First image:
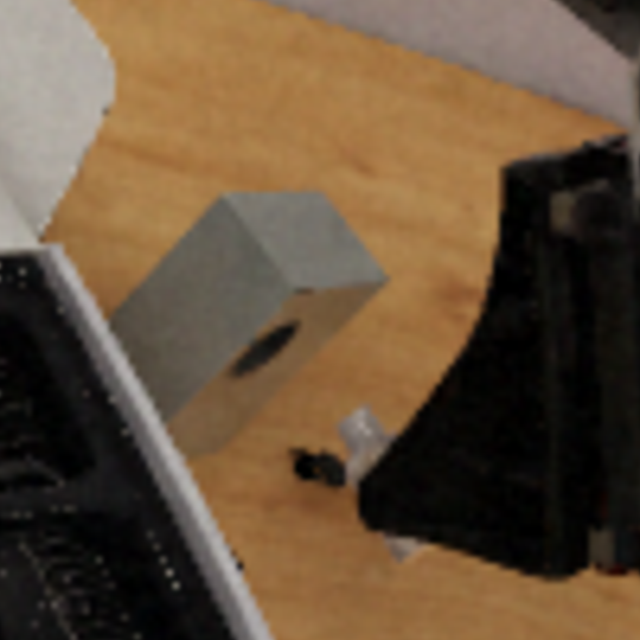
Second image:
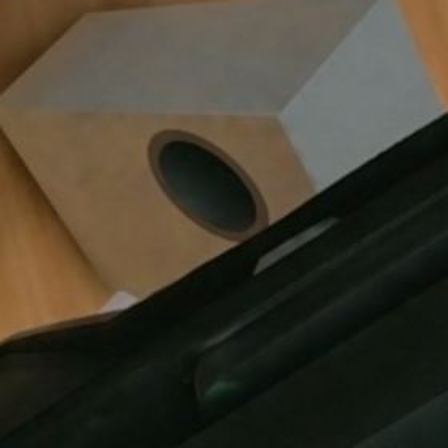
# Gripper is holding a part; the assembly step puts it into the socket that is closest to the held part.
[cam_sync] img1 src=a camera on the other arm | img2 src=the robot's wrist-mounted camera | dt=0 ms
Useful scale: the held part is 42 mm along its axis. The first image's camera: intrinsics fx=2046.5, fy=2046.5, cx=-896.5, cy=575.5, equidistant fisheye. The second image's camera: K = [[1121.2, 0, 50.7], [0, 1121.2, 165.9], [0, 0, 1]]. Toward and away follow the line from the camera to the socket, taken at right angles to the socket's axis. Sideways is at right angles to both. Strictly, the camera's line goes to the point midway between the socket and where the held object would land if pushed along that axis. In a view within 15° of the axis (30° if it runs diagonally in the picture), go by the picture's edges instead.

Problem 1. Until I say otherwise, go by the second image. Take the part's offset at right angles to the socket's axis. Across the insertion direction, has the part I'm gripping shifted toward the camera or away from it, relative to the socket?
It has shifted toward the camera.
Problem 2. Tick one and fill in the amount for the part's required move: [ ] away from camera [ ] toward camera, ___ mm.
Away from camera, 9 mm
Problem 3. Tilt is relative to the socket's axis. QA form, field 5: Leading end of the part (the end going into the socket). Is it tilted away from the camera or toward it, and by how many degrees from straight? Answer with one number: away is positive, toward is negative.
-6°
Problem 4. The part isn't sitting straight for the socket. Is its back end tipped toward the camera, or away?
Away
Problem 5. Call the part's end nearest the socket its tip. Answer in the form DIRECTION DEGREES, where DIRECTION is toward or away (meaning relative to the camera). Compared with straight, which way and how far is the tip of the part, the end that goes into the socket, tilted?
toward 6
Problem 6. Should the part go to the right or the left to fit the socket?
It should go to the left.
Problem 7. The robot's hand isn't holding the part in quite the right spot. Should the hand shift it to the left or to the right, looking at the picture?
It should shift it to the left.
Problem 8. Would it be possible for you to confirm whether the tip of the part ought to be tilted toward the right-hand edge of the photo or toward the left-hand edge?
It ought to be tilted toward the left-hand edge.
